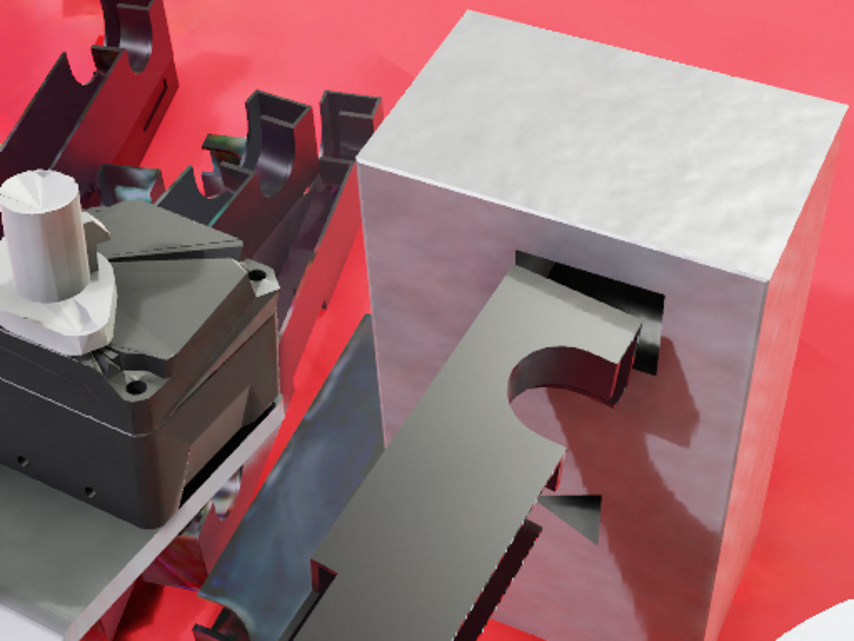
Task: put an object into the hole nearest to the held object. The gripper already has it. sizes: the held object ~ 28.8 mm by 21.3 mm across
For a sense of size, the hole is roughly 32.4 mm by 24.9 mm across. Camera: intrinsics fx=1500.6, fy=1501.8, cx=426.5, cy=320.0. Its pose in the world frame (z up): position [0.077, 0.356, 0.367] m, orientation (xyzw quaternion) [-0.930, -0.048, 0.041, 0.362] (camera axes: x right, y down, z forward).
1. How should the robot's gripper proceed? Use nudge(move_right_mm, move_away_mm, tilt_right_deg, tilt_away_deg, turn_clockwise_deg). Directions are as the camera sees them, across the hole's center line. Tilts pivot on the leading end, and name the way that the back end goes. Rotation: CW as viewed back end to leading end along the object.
nudge(1.6, 1.0, 3, -3, -6)
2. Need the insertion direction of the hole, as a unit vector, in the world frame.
[0.32, 0.95, 0.00]
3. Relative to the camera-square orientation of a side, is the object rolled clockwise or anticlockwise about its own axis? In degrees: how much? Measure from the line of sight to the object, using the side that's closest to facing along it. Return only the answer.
anticlockwise, 14 deg
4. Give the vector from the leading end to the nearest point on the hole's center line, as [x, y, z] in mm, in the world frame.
[1.1, -0.4, -1.5]
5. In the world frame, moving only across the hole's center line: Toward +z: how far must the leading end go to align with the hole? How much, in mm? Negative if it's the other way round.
-1
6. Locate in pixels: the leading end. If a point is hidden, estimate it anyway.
[572, 324]
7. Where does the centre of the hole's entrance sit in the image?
[586, 313]
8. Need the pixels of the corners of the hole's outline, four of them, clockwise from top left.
[515, 249], [665, 295], [656, 376], [515, 330]
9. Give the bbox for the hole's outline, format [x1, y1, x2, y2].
[515, 249, 665, 376]
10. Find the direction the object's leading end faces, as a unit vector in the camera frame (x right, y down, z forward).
[0.49, -0.68, 0.55]
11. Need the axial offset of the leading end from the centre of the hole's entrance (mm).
5 mm
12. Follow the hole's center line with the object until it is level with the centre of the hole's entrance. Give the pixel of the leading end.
[581, 307]
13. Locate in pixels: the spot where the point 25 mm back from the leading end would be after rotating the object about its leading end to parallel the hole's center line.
[524, 411]
